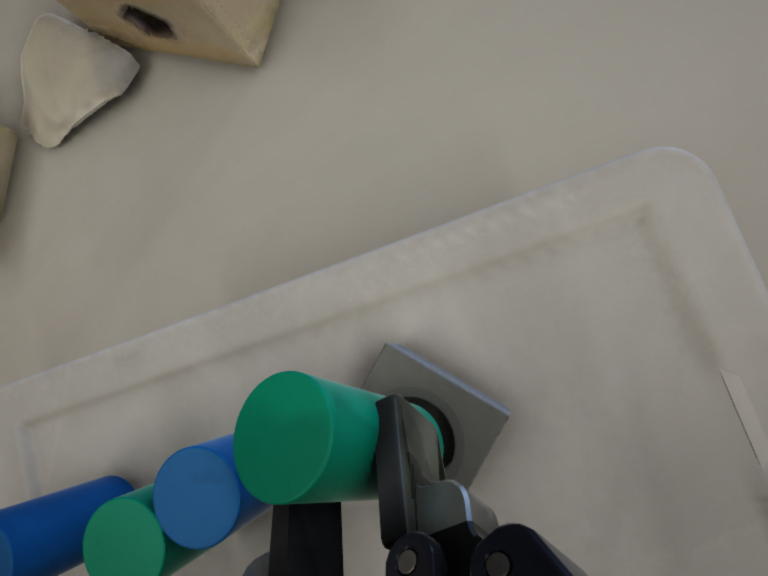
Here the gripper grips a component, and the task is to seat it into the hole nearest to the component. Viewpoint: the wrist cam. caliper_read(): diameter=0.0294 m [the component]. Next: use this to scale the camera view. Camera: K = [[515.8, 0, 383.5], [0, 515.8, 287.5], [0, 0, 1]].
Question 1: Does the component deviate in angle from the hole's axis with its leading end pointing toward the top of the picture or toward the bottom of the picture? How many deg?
Down, 11.2°
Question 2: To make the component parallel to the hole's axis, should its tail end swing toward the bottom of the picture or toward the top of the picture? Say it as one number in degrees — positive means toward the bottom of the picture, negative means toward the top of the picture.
11.2
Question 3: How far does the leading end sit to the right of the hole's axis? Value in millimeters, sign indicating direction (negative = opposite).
0
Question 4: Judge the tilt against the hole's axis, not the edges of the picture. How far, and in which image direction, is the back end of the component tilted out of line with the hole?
17.0° to the left
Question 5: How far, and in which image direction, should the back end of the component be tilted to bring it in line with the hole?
17.0° to the right
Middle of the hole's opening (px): [409, 442]
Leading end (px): [401, 449]
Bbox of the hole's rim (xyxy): [366, 396, 454, 489]
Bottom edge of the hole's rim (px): [409, 489]
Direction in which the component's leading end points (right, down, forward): [0.50, 0.31, 0.81]
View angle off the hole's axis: 13.6°
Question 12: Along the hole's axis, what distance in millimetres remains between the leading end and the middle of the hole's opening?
Can't tell exactly from nearly end-on: probably 0 to 16 mm. A side view would help.
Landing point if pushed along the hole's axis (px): [408, 443]
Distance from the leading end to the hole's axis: 0 mm
